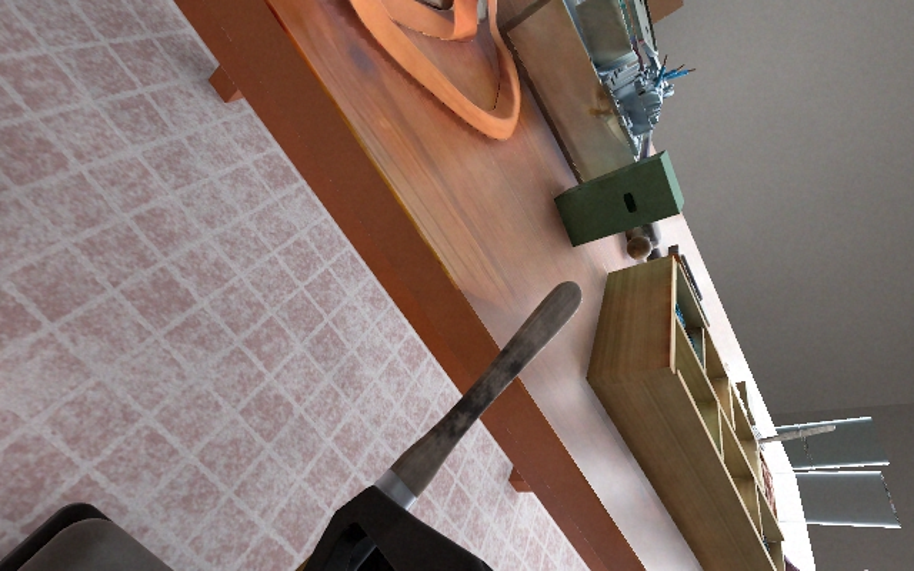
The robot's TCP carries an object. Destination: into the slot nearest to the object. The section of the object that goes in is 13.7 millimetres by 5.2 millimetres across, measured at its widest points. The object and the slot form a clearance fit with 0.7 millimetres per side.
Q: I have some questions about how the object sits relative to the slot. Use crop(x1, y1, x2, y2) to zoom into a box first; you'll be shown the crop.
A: crop(410, 140, 650, 380)
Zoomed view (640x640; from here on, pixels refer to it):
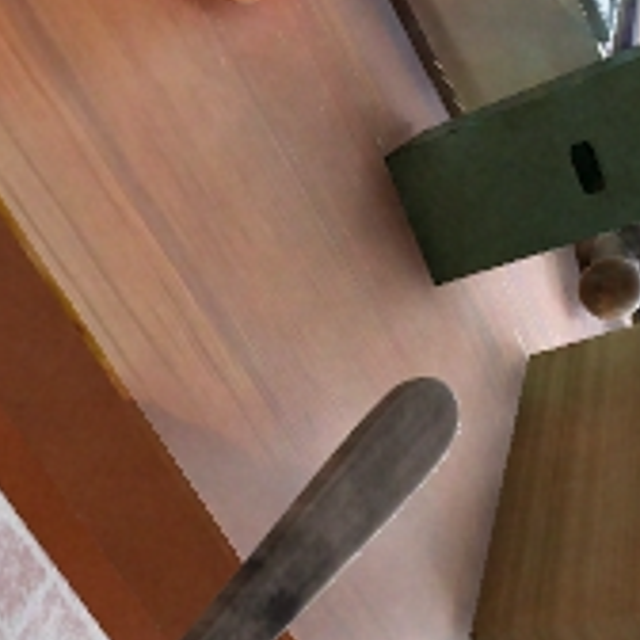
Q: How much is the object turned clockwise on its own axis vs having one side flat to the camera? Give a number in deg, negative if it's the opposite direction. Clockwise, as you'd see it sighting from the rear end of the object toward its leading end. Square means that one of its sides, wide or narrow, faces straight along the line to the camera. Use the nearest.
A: 28.1
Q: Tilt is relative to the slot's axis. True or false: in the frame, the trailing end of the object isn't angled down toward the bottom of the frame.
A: False
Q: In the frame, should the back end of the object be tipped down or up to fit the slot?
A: up
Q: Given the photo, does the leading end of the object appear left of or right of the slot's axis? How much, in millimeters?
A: right, 7 mm
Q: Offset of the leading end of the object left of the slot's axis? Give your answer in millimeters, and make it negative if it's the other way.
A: -7
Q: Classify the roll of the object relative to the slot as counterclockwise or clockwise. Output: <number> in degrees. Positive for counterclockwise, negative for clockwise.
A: 4.7
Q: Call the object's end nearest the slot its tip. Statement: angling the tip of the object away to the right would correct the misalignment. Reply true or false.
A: false
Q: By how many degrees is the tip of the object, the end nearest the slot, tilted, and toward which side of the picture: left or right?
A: 14.2° to the right
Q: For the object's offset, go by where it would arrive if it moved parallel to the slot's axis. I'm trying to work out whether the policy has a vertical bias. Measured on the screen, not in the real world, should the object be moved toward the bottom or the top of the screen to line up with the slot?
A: Bottom
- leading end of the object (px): [444, 392]
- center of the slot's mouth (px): [587, 168]
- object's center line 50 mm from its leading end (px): [254, 608]
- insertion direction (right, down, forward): [0.49, -0.37, 0.79]
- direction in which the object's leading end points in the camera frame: [0.66, -0.60, 0.46]
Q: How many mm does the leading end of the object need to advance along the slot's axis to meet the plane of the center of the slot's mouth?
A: Unclear from this far: probably 146 to 183 mm. A closer look would help.
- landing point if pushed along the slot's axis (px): [614, 157]
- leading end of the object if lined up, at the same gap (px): [402, 405]
